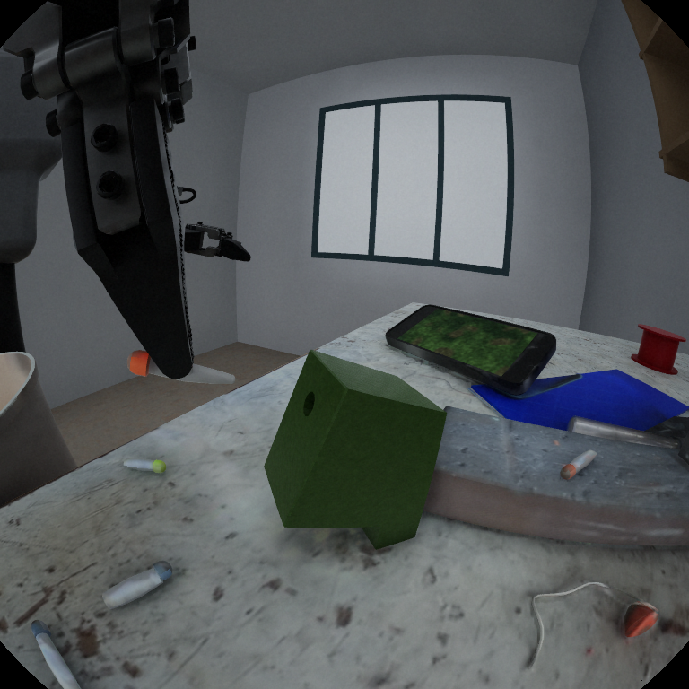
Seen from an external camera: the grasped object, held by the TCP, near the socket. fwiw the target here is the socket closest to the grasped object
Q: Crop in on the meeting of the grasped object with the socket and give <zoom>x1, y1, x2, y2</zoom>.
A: <zoom>110, 220, 390, 500</zoom>
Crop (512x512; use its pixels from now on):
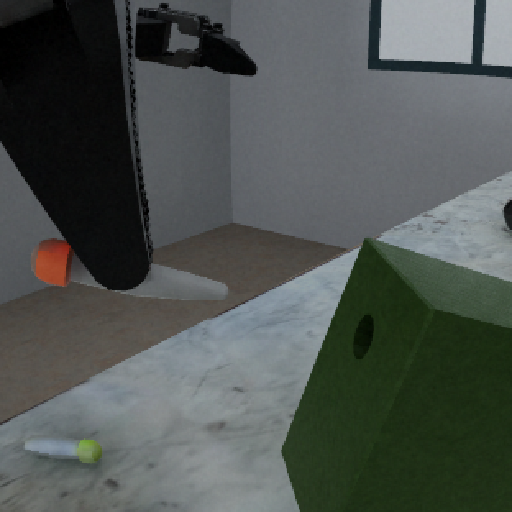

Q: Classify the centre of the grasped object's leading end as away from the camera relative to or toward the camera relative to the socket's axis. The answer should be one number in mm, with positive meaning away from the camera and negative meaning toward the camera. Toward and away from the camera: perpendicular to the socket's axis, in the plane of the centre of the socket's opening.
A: +3

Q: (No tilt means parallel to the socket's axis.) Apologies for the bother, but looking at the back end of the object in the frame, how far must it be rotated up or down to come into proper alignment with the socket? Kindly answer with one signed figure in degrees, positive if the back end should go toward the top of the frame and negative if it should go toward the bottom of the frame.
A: +6°

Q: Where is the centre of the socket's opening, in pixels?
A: (363, 336)

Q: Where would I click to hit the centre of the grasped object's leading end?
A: (227, 292)

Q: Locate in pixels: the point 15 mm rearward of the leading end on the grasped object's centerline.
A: (120, 274)

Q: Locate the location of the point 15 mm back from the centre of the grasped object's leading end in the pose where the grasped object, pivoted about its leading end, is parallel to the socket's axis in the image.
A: (123, 262)

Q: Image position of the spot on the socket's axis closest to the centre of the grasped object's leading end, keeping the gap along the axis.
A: (228, 303)

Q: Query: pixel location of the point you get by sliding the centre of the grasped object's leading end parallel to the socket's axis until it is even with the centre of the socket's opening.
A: (357, 325)
